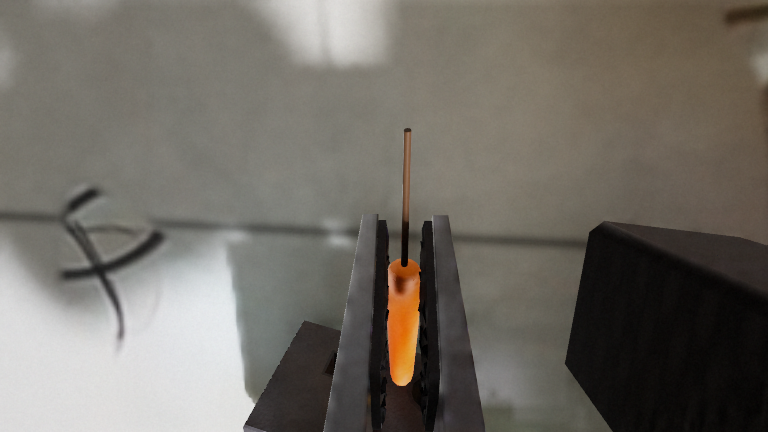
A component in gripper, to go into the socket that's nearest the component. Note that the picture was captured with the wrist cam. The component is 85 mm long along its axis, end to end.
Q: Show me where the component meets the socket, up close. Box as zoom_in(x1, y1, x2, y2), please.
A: zoom_in(300, 262, 470, 432)
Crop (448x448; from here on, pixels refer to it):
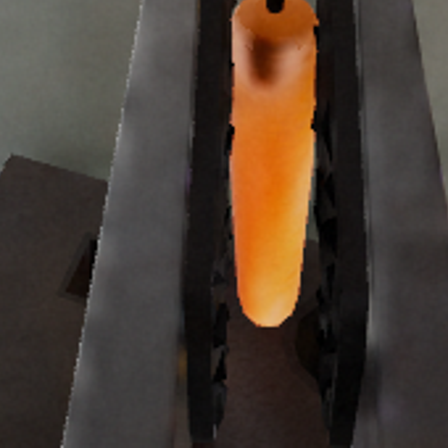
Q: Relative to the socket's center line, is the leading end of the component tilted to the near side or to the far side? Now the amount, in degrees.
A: 1.4° to the near side
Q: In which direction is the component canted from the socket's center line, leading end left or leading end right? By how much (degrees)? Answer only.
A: 4.4° right
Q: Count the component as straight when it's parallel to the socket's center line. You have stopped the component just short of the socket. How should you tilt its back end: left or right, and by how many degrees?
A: Right, 4.4°
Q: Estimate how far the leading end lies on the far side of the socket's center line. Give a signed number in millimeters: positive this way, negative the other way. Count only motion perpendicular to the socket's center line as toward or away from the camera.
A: 0.9
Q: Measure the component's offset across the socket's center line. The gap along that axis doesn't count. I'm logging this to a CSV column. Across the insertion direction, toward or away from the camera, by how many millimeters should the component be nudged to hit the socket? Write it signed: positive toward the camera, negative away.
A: 0.9
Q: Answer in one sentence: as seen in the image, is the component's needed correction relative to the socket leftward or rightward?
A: Its needed correction is rightward.
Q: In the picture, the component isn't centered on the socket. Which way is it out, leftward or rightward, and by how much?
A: Leftward, 9.6 mm
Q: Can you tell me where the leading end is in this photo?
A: [267, 309]
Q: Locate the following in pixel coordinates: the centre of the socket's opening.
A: [344, 345]
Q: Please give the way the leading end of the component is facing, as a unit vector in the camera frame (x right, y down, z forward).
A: [0.00, 0.82, 0.57]
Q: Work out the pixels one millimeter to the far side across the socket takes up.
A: 7.2
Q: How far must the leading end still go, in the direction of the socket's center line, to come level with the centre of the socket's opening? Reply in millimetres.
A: 2.5 mm
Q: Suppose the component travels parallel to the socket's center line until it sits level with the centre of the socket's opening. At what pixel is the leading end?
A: [265, 322]
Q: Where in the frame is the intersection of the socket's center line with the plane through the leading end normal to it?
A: [347, 332]
